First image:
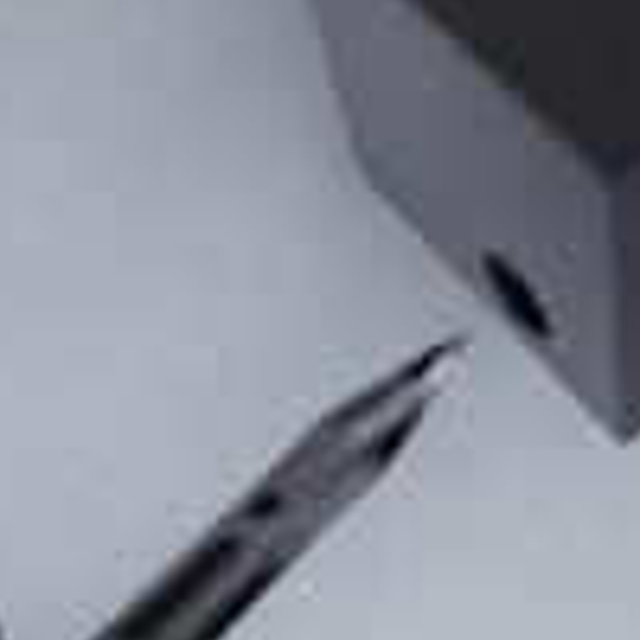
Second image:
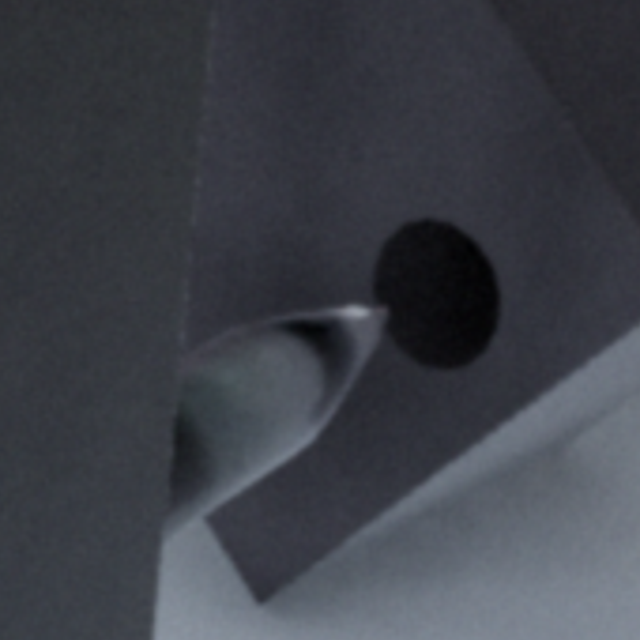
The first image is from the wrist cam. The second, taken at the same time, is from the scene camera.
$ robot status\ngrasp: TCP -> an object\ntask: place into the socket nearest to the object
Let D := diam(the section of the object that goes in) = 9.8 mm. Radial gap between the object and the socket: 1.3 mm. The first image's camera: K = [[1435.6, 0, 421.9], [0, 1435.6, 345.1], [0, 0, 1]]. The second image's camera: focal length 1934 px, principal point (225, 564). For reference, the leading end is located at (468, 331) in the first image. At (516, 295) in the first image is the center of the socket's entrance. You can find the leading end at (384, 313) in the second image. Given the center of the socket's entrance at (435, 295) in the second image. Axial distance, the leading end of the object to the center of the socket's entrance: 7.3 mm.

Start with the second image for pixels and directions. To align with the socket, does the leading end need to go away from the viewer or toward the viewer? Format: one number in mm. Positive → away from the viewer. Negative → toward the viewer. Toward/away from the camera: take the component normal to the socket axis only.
0.3
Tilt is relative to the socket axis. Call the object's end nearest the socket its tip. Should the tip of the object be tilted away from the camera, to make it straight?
No
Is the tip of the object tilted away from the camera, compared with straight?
Yes
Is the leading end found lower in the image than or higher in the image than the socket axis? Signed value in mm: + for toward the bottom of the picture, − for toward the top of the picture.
-0.1
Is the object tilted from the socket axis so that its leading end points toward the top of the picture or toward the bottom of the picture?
up
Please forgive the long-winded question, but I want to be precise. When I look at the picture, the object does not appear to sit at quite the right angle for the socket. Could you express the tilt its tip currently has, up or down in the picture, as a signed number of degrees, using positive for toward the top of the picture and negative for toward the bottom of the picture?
+6°
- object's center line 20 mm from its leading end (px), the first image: (345, 451)
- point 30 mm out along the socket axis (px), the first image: (308, 442)
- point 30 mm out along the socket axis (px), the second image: (190, 390)
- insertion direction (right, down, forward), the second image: [0.65, -0.32, 0.69]
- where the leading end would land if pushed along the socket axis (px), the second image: (437, 292)
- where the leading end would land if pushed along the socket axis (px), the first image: (518, 296)
